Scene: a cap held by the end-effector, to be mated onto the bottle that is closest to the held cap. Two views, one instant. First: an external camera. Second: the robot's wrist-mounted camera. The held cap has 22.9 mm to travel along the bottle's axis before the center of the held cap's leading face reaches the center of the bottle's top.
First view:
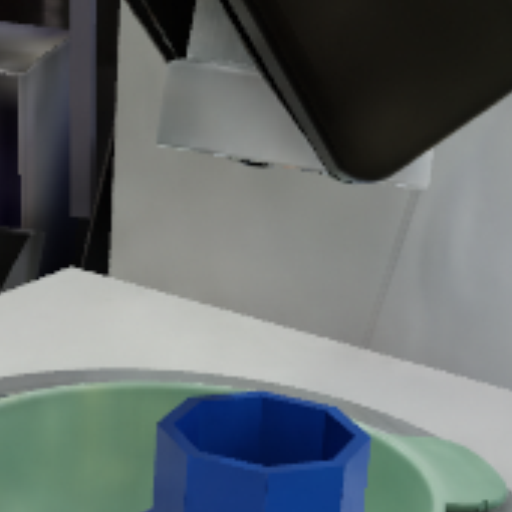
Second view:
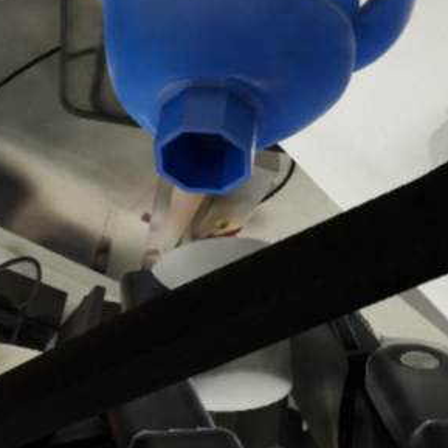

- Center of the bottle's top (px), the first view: (264, 429)
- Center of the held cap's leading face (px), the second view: (220, 268)
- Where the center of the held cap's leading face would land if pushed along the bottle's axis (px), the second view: (233, 175)

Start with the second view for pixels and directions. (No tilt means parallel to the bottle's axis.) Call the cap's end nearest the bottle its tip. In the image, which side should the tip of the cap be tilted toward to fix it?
Right

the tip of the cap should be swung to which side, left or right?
right

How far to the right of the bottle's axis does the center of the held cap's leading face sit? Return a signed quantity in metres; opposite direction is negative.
0.0062

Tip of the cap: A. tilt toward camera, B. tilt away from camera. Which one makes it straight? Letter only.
B

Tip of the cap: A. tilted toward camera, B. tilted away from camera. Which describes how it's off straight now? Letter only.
A

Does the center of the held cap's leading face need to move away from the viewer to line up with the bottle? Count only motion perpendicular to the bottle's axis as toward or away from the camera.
No

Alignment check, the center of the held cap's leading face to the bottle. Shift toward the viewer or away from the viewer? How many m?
0.0027 m toward
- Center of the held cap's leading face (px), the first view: (292, 170)
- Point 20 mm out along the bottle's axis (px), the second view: (189, 241)
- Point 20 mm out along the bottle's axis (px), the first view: (281, 221)
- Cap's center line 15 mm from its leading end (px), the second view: (230, 346)
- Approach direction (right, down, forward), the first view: [-0.09, 0.88, 0.47]
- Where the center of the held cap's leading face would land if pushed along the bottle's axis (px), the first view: (273, 403)
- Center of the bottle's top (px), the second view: (202, 161)

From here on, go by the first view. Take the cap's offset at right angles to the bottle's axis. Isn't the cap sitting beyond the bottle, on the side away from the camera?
Yes

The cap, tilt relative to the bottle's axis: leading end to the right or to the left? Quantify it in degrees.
4 deg left
